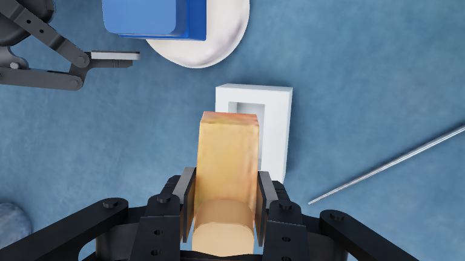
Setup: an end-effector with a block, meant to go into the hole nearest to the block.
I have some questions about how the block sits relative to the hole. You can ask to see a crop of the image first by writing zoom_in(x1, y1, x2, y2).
zoom_in(90, 11, 340, 261)
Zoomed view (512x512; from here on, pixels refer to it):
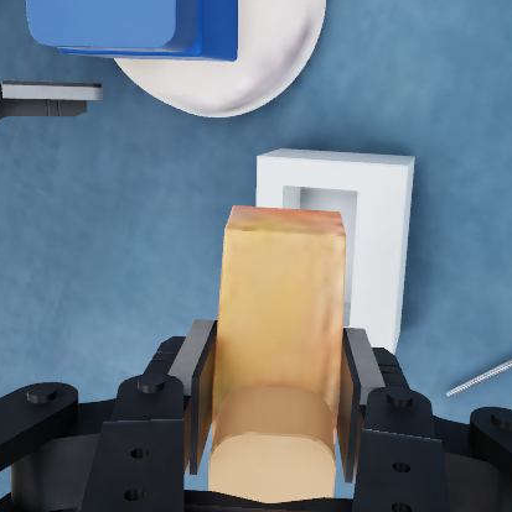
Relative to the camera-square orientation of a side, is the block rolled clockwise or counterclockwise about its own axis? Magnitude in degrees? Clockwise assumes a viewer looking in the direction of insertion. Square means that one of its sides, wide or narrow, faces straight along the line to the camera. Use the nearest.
0°
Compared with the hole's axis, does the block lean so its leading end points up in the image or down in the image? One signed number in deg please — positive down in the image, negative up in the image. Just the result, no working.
-6
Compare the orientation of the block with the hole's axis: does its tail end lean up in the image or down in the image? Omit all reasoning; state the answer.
Down
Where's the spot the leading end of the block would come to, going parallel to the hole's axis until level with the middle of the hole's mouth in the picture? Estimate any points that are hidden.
[344, 231]
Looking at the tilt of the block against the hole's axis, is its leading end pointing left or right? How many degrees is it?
15° left
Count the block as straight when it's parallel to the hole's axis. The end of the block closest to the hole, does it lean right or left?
It leans left.
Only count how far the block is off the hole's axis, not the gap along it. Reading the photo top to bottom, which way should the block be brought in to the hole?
Toward the bottom
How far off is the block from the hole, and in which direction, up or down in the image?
14 mm up
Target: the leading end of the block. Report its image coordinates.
[281, 307]
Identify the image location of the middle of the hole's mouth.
[316, 257]
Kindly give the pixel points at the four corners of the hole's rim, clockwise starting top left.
[282, 185], [357, 190], [349, 327], [279, 317]
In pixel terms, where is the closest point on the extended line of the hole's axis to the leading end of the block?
[240, 344]
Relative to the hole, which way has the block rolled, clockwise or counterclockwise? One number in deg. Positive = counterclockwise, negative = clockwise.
-2
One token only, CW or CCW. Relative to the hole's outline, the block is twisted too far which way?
CW
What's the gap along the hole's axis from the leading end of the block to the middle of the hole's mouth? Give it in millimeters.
106 mm
